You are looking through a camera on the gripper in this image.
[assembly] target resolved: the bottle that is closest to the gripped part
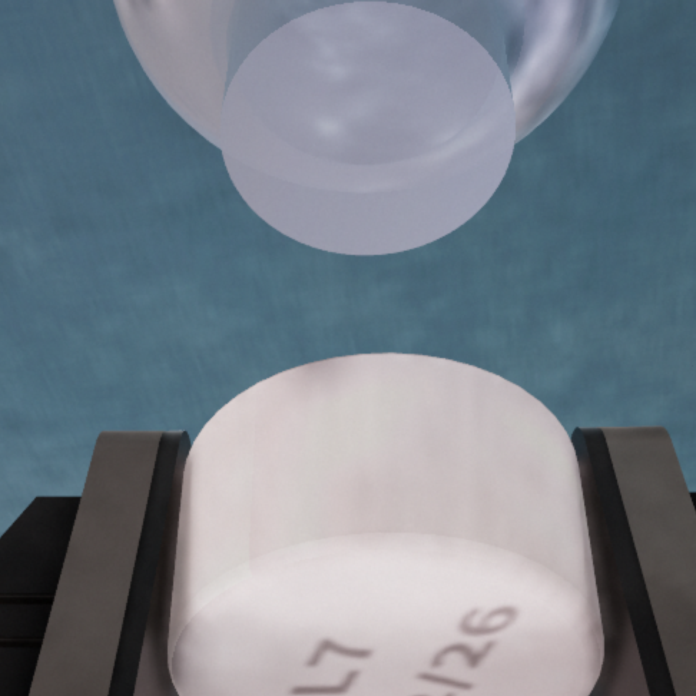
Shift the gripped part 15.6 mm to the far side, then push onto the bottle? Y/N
No. That move goes the wrong way. Shift the gripped part 15.6 mm to the near side. Then push it straight on.
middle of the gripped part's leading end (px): [379, 492]
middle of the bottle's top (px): [367, 140]
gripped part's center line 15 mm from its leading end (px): [385, 650]
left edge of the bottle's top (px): [219, 145]
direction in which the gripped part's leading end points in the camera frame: [0.00, -0.73, 0.68]
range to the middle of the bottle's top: 10.9 cm
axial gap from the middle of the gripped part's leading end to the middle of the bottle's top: 27.3 mm
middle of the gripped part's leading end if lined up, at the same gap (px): [372, 353]
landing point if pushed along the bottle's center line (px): [374, 276]
